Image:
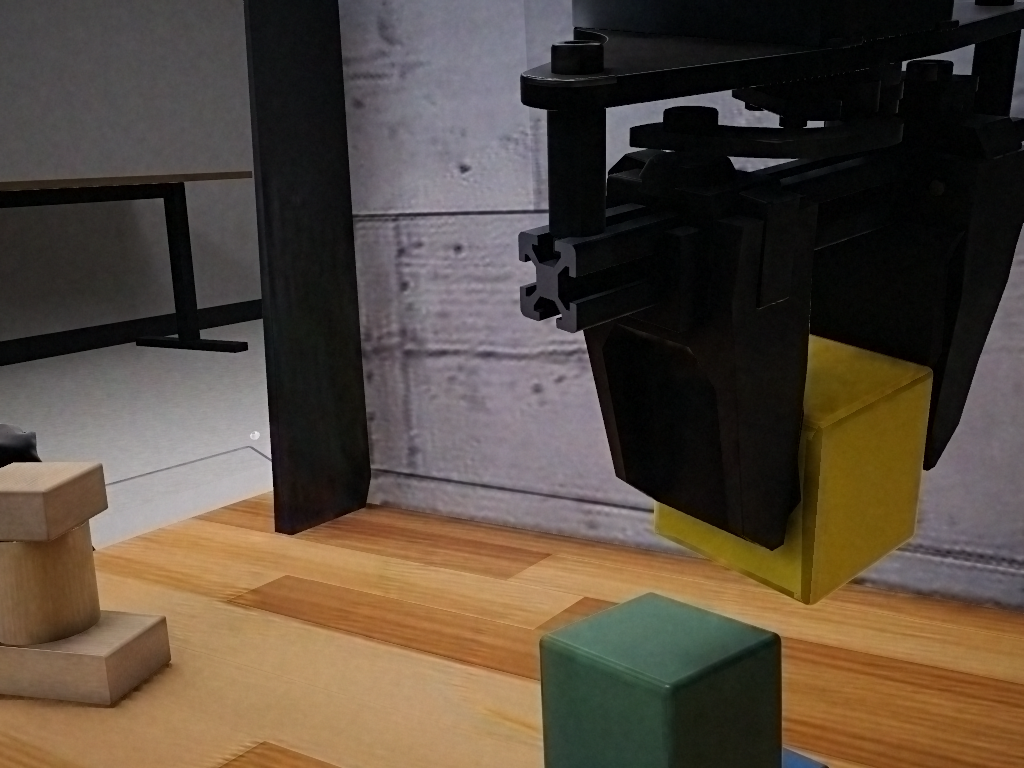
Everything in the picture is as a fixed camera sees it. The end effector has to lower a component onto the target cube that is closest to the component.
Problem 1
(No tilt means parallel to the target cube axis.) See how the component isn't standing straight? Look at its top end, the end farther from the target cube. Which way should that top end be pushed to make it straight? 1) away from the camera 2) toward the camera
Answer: 1

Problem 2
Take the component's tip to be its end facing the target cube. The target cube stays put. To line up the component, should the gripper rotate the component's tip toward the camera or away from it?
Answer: Rotate the tip 12° toward the camera.

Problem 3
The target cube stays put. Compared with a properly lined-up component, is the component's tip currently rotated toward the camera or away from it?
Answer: The tip is rotated 12° away from the camera.

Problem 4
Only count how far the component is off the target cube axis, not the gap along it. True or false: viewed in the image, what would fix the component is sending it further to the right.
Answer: False

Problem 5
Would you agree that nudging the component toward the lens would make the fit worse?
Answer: Yes

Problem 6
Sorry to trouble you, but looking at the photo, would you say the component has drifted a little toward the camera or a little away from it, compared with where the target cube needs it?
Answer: toward

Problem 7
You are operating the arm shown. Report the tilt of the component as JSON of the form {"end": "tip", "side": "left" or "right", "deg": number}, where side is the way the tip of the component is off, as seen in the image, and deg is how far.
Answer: {"end": "tip", "side": "left", "deg": 3}

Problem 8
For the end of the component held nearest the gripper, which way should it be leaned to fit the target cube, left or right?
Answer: left

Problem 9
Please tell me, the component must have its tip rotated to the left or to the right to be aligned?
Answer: To the right.
